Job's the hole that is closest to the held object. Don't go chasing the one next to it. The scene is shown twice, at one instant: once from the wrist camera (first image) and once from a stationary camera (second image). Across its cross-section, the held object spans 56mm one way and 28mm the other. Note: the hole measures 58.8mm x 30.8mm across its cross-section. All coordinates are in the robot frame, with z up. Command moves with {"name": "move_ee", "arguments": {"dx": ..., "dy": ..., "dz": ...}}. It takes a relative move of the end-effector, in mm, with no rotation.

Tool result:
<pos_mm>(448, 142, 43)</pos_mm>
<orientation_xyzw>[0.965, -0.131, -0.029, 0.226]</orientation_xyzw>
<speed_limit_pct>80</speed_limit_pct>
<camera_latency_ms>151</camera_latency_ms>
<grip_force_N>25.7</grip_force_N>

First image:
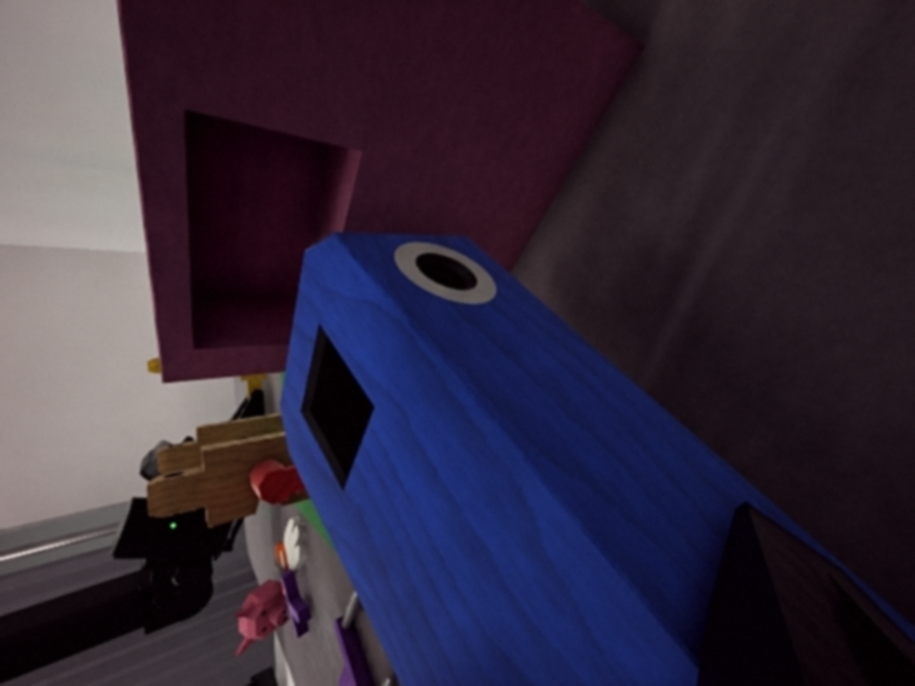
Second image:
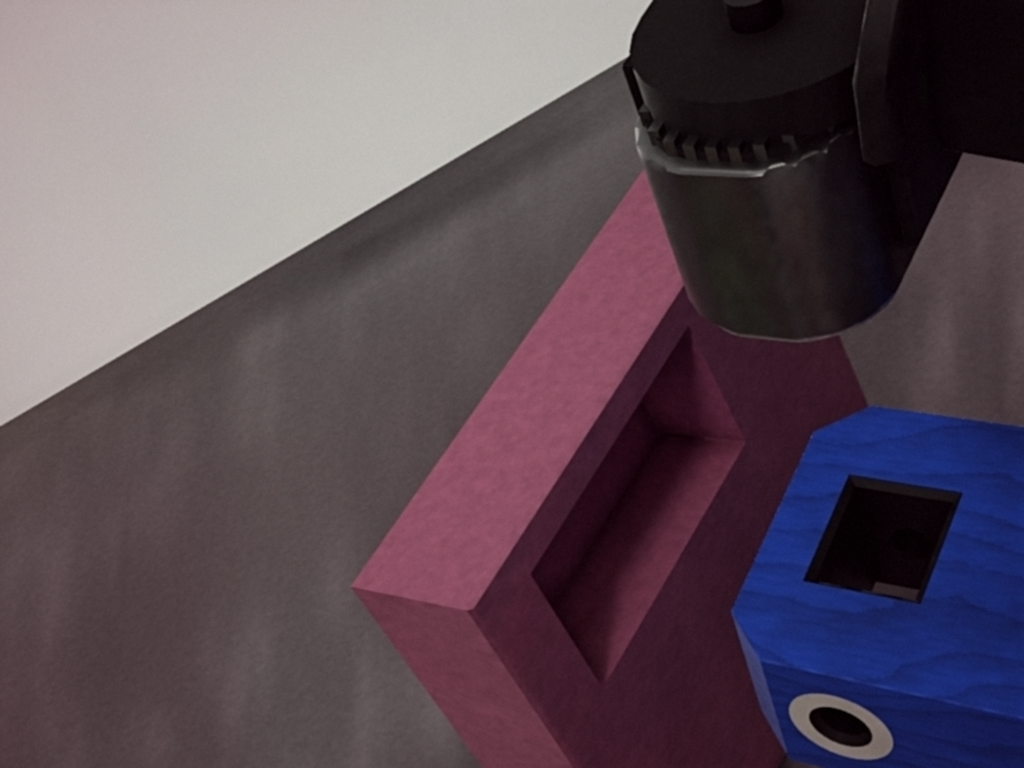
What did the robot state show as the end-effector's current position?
(448, 142, 43)
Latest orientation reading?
[0.965, -0.131, -0.029, 0.226]
